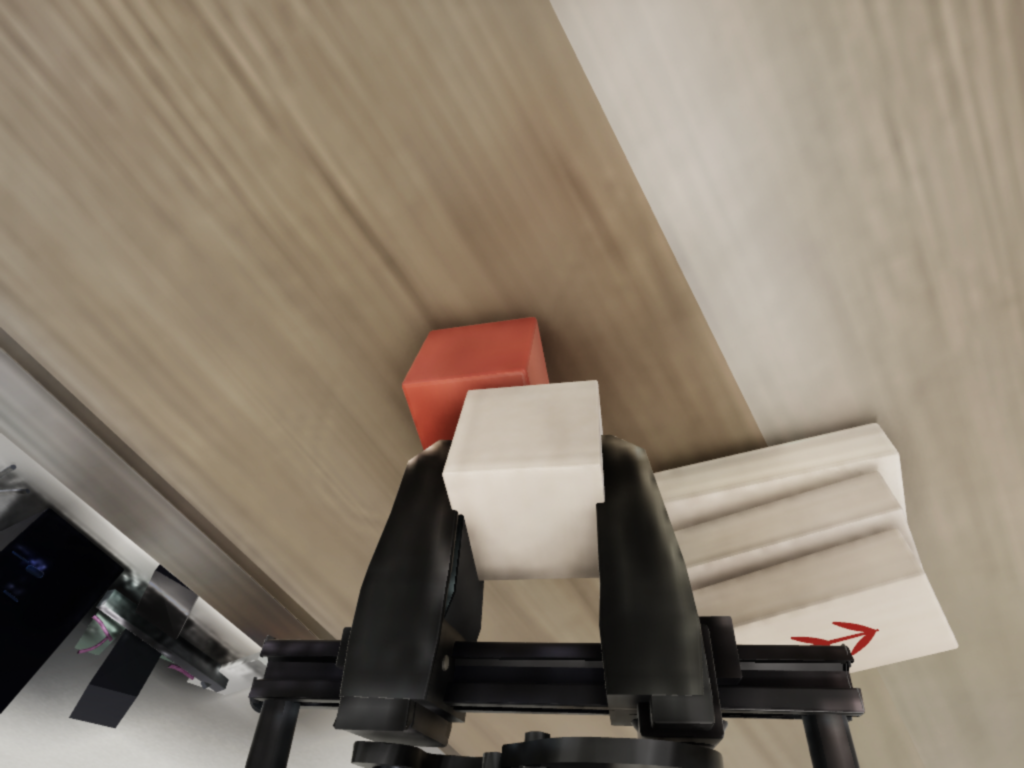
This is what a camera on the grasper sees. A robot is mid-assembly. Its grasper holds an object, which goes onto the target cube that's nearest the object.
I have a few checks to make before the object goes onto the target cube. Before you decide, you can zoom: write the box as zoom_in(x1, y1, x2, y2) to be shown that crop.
zoom_in(390, 190, 800, 600)
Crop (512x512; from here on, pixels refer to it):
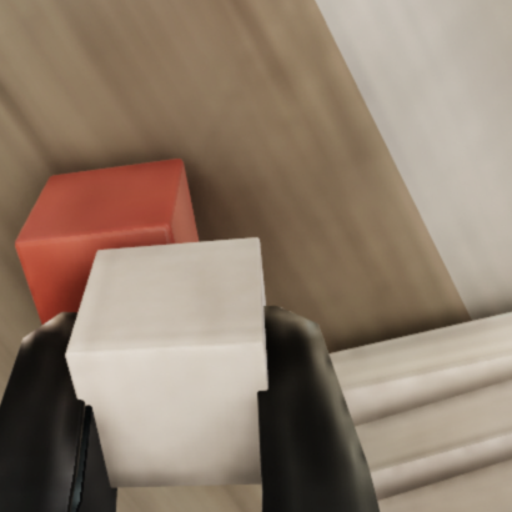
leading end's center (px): (187, 308)
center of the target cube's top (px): (107, 299)
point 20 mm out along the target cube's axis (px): (86, 371)
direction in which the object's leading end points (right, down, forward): [0.10, -0.52, 0.85]
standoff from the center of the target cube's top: 1 mm
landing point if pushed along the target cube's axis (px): (187, 306)
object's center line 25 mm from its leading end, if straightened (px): (174, 405)

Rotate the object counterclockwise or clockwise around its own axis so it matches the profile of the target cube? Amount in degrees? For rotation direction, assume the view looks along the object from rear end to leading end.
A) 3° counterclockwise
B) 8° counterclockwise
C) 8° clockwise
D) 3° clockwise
A

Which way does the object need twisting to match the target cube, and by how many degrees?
Counterclockwise, 3°

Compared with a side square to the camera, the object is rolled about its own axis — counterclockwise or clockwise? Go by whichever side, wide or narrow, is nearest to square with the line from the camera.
counterclockwise
